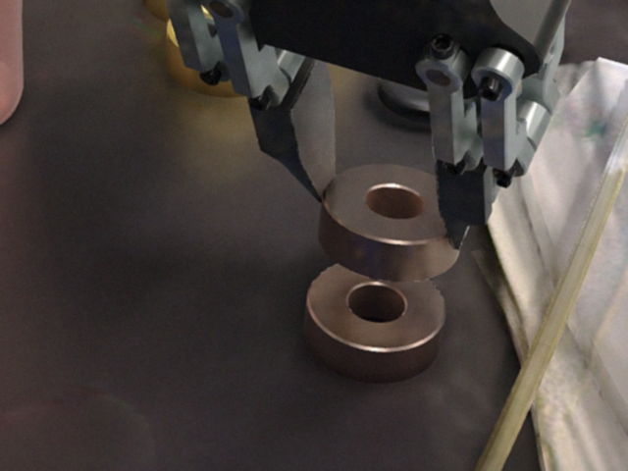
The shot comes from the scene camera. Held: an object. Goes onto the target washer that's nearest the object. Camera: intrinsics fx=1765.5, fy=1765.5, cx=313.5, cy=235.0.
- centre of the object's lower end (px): (388, 241)
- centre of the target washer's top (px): (376, 301)
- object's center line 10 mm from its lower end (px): (393, 212)
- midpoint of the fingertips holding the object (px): (394, 219)
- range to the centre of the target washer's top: 50.2 cm
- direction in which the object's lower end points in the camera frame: [-0.11, 0.82, 0.56]
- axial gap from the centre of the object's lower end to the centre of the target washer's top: 19.8 mm
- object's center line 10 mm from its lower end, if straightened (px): (392, 213)

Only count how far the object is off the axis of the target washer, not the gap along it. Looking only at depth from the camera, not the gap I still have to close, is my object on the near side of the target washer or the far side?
It's on the far side.

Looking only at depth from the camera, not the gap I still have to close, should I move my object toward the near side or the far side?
Toward the near side.

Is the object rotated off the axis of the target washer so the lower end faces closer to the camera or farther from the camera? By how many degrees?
5 degrees closer
